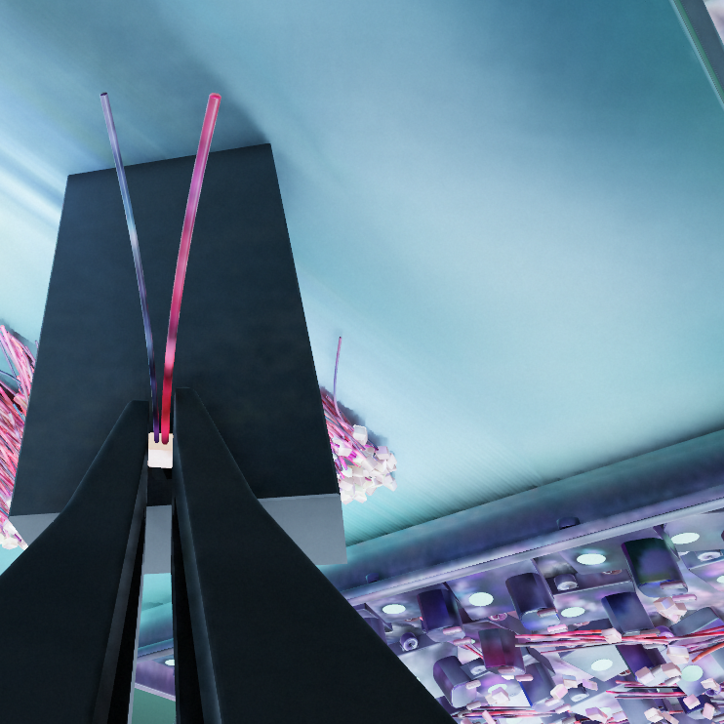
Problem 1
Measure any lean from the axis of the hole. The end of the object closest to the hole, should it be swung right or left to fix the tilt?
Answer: It should be swung right.
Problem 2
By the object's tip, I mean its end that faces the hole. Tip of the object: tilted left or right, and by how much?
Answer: Left by 12°
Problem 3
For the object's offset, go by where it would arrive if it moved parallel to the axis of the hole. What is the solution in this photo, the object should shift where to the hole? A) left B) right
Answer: B
